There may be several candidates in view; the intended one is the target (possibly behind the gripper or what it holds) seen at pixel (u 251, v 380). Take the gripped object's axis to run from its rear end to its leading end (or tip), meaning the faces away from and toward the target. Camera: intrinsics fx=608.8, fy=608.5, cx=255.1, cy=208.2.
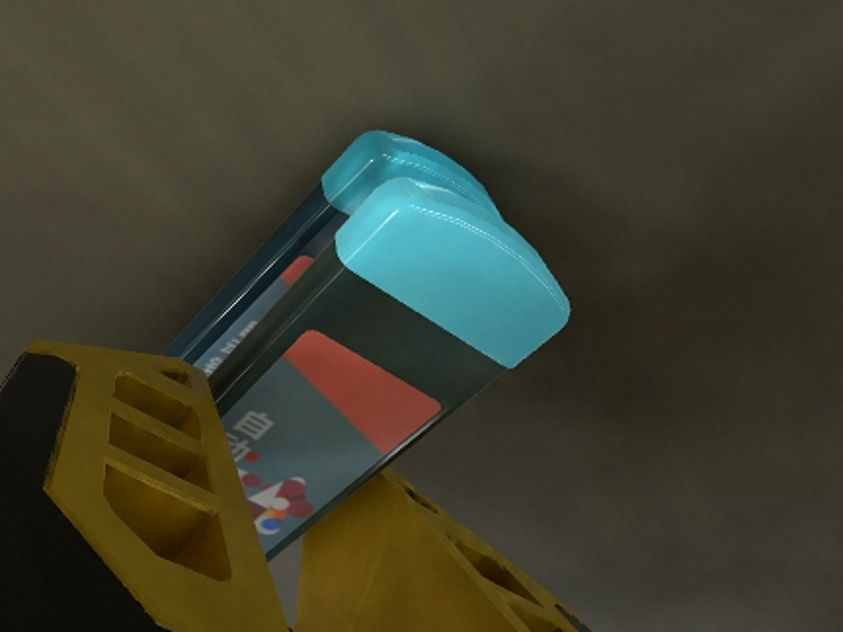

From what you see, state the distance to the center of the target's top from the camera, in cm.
12.5 cm

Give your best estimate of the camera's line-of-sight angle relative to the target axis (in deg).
53

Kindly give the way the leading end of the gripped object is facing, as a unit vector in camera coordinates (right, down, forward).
[0.04, -0.48, 0.88]

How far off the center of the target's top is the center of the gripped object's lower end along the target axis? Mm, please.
16.2 mm

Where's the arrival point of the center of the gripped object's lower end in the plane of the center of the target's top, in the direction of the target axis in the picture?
[249, 367]

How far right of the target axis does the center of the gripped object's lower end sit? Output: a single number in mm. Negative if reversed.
-0.2

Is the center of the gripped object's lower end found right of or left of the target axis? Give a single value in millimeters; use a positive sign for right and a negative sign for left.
-0.2

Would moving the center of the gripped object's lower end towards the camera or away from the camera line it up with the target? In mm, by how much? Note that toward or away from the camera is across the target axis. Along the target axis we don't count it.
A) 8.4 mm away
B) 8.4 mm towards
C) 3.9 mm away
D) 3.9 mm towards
C

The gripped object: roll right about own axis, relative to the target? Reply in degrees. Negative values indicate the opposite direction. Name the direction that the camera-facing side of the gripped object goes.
0

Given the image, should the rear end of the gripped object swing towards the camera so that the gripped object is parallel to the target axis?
No
